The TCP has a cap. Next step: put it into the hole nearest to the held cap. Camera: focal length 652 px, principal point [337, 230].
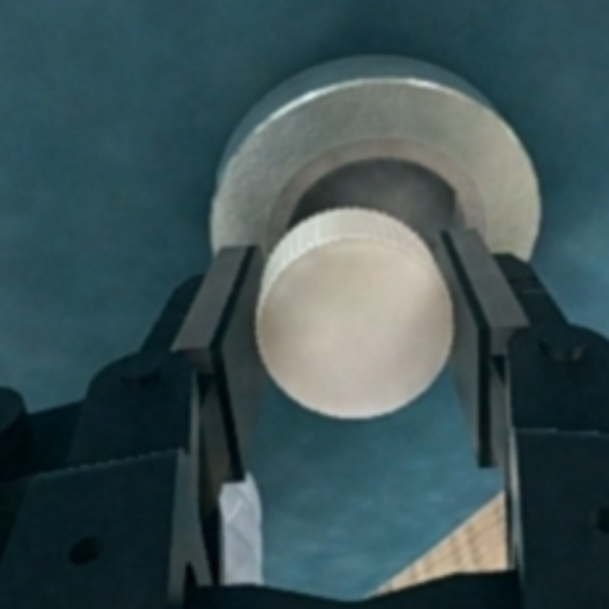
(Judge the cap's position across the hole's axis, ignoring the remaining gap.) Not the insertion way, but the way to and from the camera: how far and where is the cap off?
1.6 mm too far from the camera

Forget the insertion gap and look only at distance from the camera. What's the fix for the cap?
Move it toward the camera.

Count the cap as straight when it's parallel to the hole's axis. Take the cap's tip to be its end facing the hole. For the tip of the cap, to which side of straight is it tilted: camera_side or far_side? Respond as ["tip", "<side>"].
["tip", "far_side"]

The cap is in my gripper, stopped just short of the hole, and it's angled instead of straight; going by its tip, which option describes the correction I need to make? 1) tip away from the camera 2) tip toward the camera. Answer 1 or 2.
2

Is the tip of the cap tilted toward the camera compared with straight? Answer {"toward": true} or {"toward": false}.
{"toward": false}

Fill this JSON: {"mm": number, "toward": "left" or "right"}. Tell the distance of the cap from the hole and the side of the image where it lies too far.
{"mm": 6.9, "toward": "left"}

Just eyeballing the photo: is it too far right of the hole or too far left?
It's too far left.

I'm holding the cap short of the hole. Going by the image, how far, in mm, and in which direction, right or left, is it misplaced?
6.9 mm, left
